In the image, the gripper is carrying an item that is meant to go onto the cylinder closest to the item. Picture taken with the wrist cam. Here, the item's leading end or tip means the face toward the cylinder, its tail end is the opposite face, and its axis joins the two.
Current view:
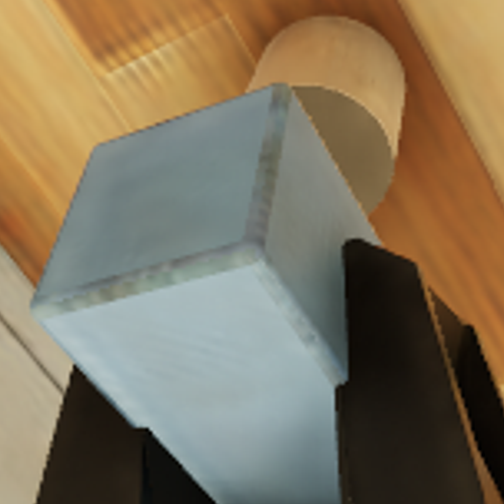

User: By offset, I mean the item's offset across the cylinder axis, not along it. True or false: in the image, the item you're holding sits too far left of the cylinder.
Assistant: False
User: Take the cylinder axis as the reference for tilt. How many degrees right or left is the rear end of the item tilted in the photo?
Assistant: 5° right.
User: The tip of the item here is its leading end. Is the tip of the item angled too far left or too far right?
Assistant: Too far left
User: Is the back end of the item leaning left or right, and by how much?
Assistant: Right, 5°
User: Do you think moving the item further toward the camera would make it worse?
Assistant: Yes
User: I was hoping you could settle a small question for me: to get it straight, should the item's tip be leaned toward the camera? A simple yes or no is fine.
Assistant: No
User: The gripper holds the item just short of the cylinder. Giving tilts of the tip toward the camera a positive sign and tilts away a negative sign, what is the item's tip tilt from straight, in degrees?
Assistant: +8°
